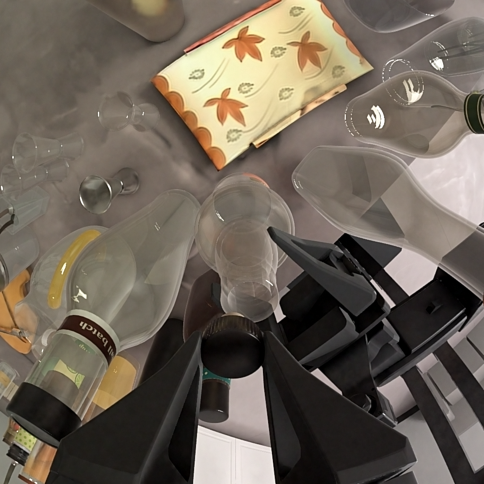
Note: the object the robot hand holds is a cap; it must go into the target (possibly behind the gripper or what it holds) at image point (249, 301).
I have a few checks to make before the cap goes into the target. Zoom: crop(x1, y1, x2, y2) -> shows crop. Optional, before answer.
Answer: crop(140, 240, 300, 400)
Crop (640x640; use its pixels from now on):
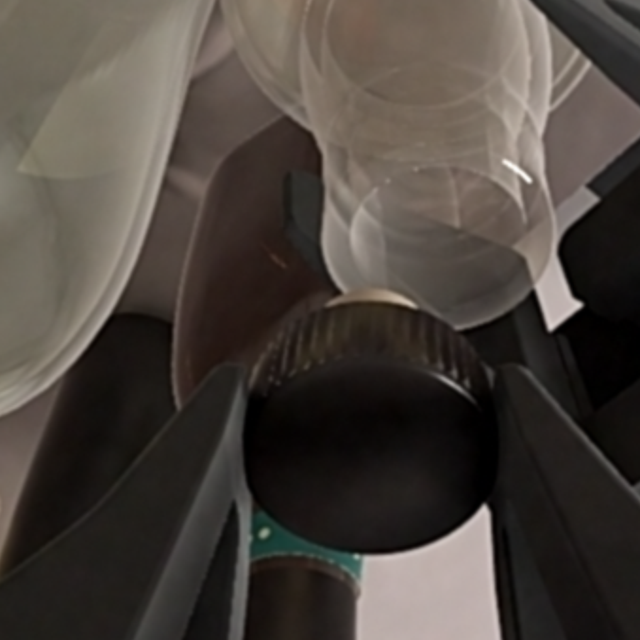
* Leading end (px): (370,336)
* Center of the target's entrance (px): (439,245)
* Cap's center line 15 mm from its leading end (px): (370,401)
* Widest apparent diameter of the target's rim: 180 px
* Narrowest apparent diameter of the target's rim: 144 px
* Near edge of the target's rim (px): (439,168)
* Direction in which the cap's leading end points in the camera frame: [-0.03, -0.20, 0.98]
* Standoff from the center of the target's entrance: 0.0048 m
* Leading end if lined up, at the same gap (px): (441,267)

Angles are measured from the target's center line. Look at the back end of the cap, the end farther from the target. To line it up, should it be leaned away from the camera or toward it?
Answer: Away

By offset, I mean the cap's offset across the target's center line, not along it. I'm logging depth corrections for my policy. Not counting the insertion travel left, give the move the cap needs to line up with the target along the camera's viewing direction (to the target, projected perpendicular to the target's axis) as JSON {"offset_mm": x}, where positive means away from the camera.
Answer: {"offset_mm": -11.1}

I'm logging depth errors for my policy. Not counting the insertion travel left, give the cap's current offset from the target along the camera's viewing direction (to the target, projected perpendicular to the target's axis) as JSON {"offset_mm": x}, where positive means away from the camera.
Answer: {"offset_mm": 11.1}

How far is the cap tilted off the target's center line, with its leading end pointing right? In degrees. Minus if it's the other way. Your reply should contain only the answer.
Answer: -1.0

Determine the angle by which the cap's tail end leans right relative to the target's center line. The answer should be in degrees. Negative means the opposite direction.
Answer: +1.0
